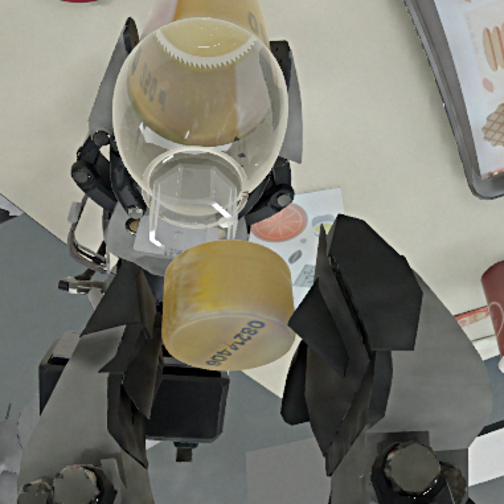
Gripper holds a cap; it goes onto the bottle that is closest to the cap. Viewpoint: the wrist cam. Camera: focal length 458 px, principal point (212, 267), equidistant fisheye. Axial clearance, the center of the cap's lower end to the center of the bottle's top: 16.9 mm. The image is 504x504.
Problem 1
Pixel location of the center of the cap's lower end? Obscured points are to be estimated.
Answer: (227, 279)
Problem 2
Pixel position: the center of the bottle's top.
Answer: (192, 231)
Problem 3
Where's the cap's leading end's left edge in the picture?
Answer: (164, 279)
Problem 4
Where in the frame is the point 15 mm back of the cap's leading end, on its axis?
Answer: (228, 336)
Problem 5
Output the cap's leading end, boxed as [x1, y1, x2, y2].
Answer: [164, 238, 290, 312]
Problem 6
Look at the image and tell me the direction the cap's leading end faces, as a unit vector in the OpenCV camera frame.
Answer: [0.00, -0.79, 0.61]
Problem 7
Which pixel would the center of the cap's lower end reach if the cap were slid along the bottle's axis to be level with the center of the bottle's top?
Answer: (226, 226)
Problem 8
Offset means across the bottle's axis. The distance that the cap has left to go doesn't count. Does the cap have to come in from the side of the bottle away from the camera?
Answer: No
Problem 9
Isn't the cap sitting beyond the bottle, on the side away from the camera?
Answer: No
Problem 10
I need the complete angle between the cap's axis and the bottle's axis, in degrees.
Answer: 1 deg
